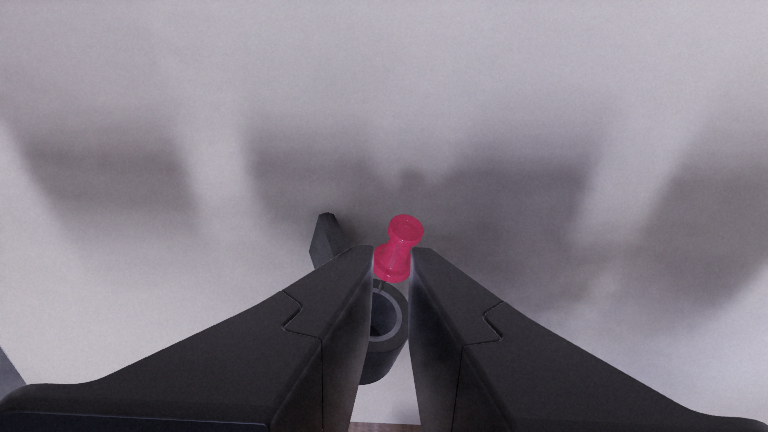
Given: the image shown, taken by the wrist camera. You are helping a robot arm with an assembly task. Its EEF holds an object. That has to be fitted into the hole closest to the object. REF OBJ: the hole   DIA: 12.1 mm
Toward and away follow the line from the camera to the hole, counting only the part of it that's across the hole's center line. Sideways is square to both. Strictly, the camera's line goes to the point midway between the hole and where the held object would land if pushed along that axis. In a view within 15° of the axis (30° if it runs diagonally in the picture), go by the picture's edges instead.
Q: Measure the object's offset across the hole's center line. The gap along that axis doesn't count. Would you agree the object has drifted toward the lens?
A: Yes
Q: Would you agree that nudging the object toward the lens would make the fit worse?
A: Yes
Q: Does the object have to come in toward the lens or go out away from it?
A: out
